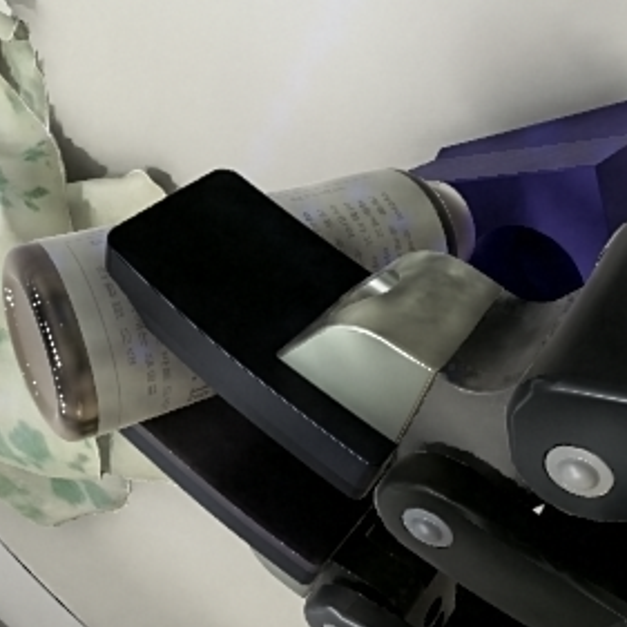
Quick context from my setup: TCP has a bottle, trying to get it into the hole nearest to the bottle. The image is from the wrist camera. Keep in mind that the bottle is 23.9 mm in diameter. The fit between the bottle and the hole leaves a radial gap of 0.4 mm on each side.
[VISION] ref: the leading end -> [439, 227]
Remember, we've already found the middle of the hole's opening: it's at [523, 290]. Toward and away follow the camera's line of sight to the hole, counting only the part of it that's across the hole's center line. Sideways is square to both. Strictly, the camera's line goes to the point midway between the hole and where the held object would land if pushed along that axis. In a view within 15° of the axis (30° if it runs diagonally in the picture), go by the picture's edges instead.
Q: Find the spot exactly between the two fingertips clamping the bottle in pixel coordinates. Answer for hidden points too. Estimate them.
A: [153, 291]
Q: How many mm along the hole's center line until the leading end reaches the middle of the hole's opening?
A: 11.0 mm
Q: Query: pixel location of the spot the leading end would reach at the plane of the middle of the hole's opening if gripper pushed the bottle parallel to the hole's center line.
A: [472, 208]
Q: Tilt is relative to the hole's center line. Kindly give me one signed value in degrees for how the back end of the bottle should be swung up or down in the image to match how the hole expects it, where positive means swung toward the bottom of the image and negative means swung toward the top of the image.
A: +8.1°
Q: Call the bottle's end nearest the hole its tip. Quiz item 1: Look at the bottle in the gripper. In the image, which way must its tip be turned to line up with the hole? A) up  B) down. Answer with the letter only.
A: A
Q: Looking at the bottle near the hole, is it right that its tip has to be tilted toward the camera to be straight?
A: No
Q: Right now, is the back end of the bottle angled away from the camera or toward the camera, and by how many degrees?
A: Away from the camera, 5.6 degrees
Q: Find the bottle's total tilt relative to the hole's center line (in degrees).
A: 9.8
